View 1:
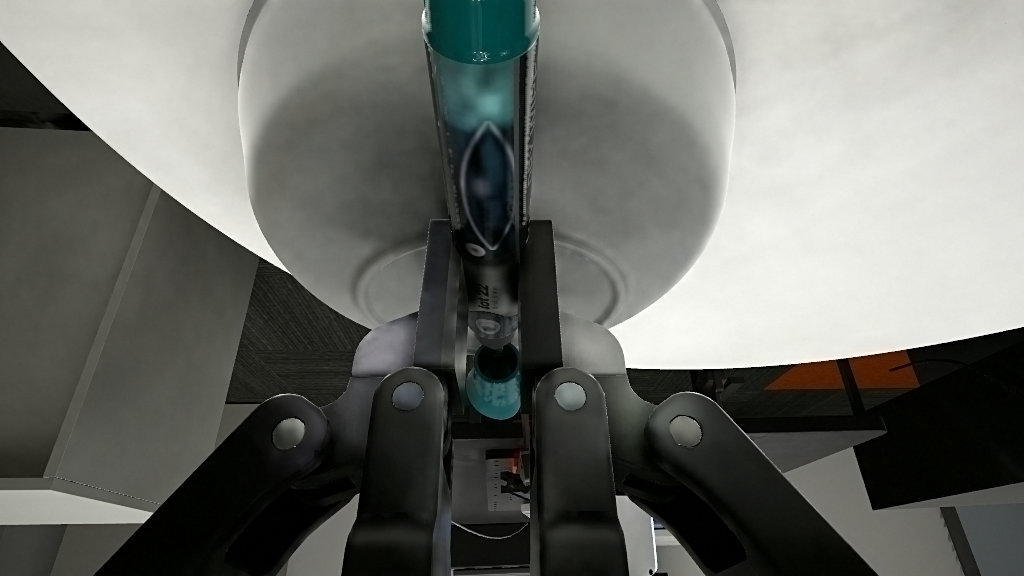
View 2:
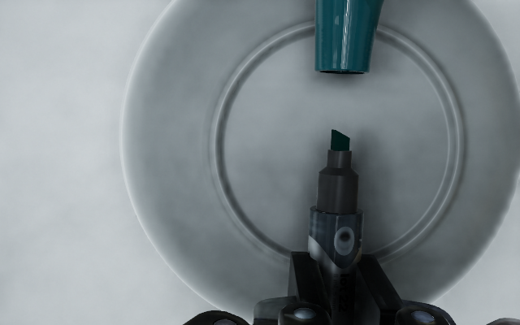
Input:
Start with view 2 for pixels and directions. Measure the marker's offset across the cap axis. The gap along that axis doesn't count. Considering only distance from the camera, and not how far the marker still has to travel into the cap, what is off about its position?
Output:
It is too close to the camera
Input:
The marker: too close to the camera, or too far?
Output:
Too close
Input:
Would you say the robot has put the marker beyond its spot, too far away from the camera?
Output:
No
